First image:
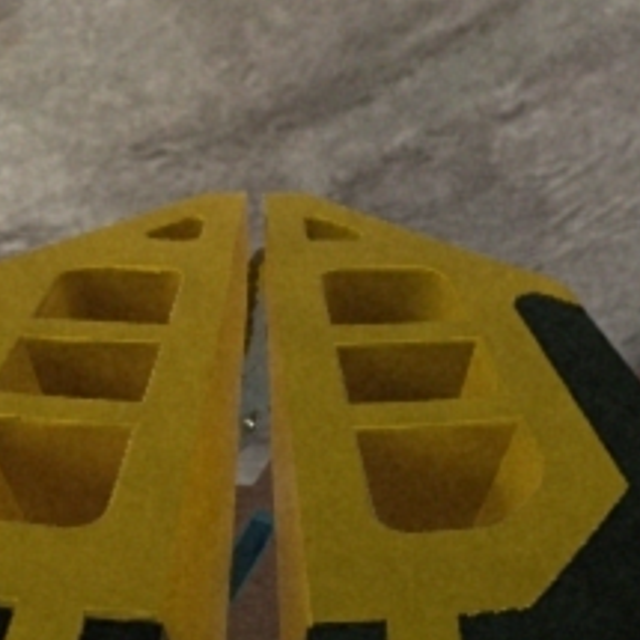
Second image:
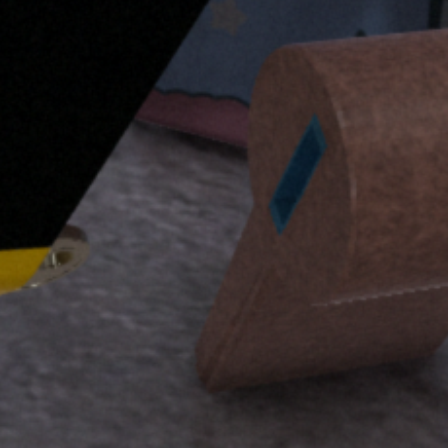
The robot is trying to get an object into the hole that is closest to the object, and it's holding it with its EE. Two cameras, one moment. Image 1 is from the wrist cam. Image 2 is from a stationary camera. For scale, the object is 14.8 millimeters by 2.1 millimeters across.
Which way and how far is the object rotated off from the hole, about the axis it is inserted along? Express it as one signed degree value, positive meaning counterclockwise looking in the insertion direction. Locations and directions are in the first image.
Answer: -6°
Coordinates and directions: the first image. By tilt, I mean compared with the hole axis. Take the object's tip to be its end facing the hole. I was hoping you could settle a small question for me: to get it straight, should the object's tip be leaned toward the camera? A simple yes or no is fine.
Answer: No
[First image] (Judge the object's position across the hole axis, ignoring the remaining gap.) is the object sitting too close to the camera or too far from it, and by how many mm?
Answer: too far from the camera, 6 mm
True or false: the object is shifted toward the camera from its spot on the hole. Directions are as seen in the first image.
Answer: False
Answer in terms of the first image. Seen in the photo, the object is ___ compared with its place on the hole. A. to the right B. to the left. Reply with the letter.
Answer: A
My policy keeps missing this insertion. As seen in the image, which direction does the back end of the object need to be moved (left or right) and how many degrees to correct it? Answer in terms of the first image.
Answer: Left, 7 degrees
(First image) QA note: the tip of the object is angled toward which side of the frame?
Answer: Left
